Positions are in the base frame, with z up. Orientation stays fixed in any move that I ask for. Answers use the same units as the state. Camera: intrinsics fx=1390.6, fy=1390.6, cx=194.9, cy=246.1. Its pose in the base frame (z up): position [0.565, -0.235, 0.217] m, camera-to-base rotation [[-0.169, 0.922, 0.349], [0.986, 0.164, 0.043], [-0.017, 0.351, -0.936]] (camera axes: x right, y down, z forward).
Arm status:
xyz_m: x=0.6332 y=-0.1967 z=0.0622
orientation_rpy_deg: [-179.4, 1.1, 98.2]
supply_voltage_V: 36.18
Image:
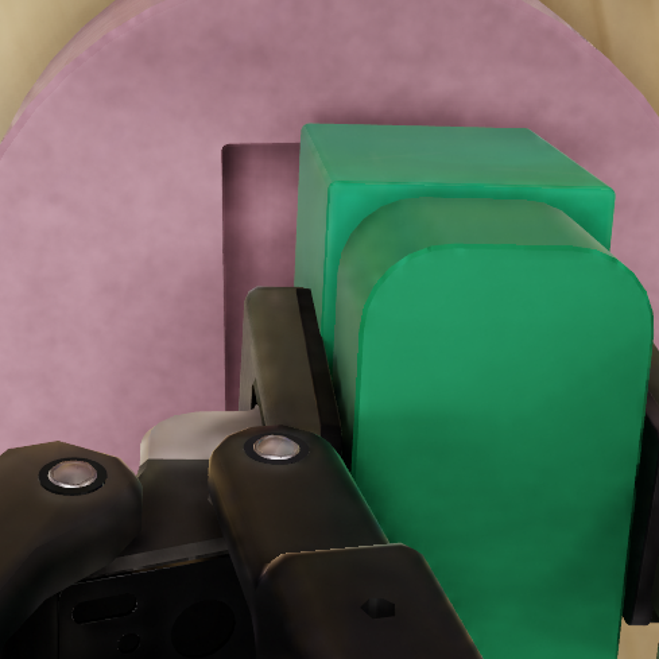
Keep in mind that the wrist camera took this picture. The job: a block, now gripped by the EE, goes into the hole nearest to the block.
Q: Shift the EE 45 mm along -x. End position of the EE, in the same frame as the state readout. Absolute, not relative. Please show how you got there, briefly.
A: Now at x=0.6332 y=-0.1967 z=0.0622
Move by x=-0.0450 y=0.0000 z=0.0000
x: 0.6332 - 0.0450 = 0.5882
y: -0.1967 + 0.0000 = -0.1967
z: 0.0622 + 0.0000 = 0.0622
Final answer: x=0.5882 y=-0.1967 z=0.0622
